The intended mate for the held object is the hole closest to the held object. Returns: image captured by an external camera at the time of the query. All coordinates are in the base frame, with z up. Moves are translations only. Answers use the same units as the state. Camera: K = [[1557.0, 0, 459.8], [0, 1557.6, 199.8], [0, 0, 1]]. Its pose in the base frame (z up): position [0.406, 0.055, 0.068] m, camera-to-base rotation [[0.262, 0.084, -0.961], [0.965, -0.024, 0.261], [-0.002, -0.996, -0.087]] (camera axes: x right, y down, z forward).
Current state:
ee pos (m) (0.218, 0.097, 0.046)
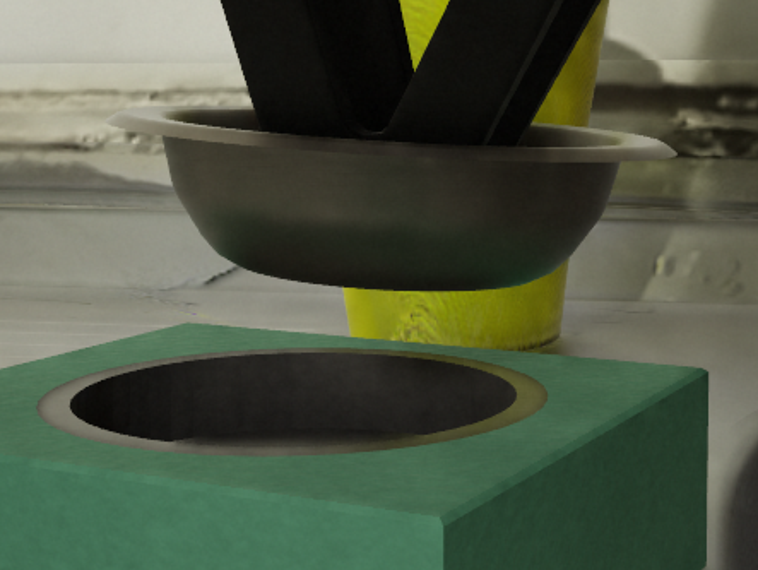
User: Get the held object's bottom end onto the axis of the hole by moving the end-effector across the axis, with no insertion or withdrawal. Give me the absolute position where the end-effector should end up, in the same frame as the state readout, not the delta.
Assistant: (0.217, 0.086, 0.046)
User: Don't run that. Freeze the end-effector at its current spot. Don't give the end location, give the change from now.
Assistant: (0.000, 0.000, 0.000)
